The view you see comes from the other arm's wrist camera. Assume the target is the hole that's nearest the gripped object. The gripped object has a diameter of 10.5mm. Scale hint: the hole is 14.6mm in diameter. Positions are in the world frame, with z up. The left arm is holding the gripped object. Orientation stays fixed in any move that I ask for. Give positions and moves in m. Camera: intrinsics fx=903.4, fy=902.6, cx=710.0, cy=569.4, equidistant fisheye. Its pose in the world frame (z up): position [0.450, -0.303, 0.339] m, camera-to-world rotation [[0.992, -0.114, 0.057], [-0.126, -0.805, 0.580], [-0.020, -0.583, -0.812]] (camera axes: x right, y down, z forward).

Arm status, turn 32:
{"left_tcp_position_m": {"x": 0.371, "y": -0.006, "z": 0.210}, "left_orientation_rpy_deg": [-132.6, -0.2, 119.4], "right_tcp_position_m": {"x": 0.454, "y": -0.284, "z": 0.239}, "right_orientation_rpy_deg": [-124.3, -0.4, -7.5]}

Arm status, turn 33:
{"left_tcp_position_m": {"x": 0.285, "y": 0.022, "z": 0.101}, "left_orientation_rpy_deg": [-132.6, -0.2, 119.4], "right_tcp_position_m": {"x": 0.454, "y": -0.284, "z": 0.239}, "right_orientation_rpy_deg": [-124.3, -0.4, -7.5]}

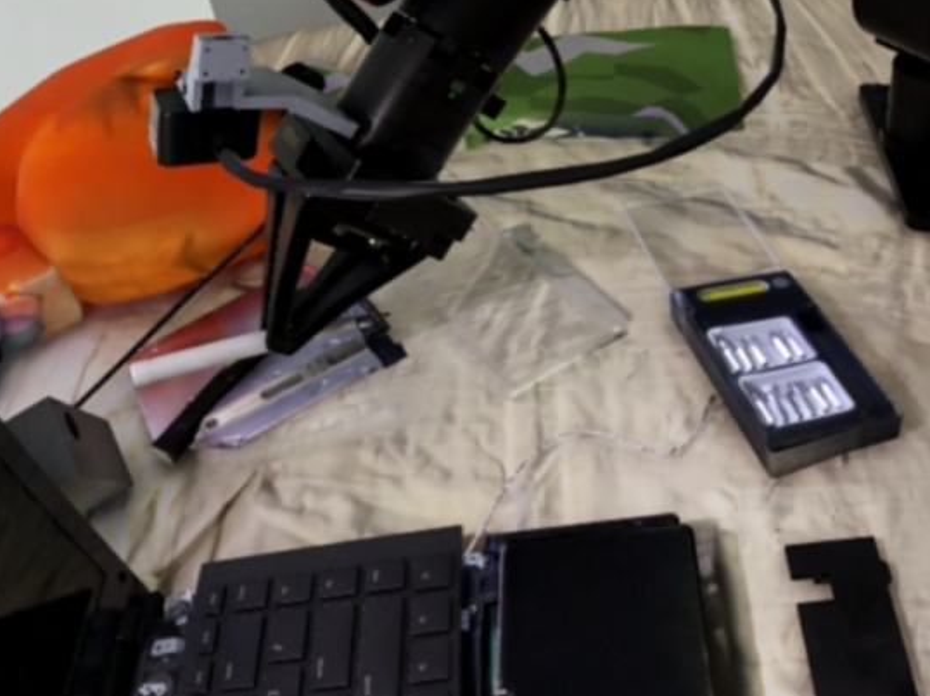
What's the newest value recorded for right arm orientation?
[-124.3, -0.4, -7.5]

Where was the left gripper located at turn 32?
{"x": 0.371, "y": -0.006, "z": 0.210}

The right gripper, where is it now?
{"x": 0.454, "y": -0.284, "z": 0.239}

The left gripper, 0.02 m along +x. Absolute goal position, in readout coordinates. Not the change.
{"x": 0.305, "y": 0.022, "z": 0.101}
